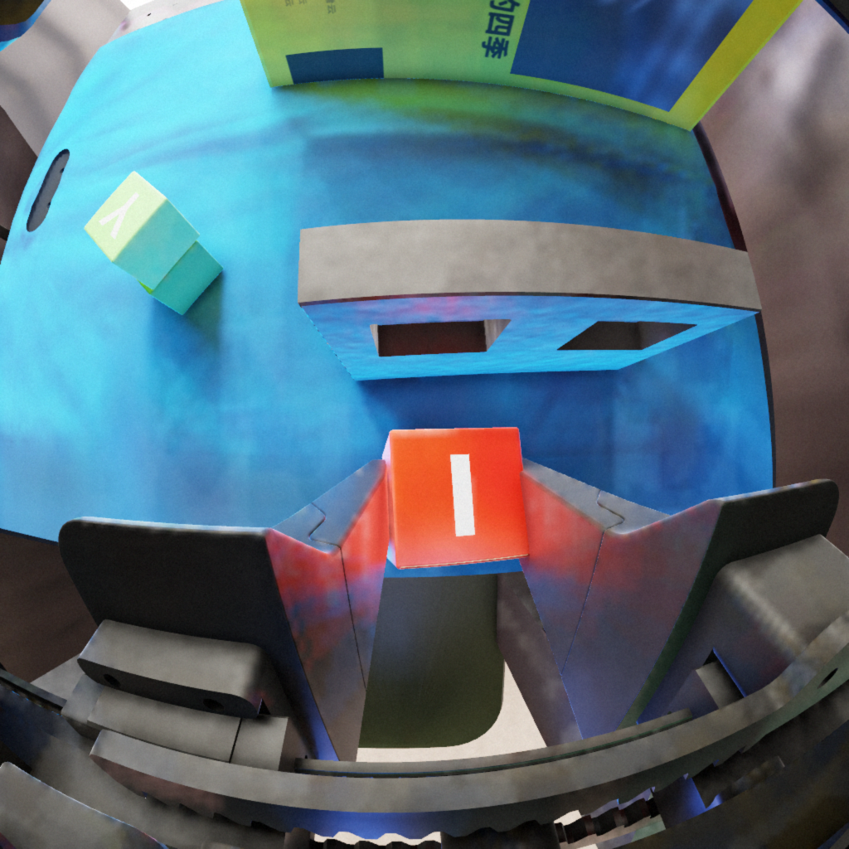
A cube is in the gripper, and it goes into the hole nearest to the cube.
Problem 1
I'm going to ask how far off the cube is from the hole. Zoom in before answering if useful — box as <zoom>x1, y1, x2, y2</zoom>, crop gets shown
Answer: <zoom>180, 150, 630, 600</zoom>
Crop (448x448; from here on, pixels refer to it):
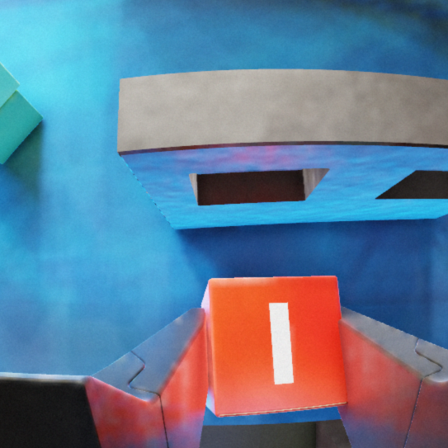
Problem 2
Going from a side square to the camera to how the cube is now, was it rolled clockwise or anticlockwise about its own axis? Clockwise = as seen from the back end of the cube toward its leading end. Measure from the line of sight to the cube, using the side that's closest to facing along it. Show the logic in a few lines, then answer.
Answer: Across its leading end, its midline runs from (204, 291) to (317, 288)
Square to the camera, that would run from (204, 294) to (320, 286)
So it's rolled about 12° clockwise
Final answer: Clockwise
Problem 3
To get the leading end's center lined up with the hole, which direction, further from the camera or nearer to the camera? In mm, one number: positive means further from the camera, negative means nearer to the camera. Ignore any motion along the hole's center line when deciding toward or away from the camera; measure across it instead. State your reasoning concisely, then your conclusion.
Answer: Leading end at (262, 290), hole at (255, 188)
Gap along the axis ≈ 28.2 mm
Pushed straight in, it lands at (255, 183)
Its miss has a component of 5.5 px nearer to the camera
Scale that way ≈ 0.98 px/mm
Offset = 5.5 / 0.98 = 5.6 mm
Final answer: +5.6
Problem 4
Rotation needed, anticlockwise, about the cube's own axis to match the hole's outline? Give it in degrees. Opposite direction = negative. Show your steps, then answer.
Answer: Across its leading end, its midline runs from (204, 291) to (317, 288)
Matched to the hole, that would run from (204, 293) to (319, 287)
So it's rolled about 7° clockwise
Final answer: +7
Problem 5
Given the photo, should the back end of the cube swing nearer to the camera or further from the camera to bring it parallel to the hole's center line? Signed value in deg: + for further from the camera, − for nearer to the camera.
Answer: +11
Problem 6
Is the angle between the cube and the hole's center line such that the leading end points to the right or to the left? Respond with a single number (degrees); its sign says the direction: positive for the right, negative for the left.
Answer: 0
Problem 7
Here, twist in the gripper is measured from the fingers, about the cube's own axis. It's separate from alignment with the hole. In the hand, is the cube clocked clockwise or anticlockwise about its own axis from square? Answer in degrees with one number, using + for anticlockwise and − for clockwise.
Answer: -7
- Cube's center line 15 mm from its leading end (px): (266, 348)
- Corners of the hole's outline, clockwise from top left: (188, 173), (330, 168), (304, 200), (197, 206)
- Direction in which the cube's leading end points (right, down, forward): [-0.06, -0.97, 0.25]
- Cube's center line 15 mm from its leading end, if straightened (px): (265, 348)
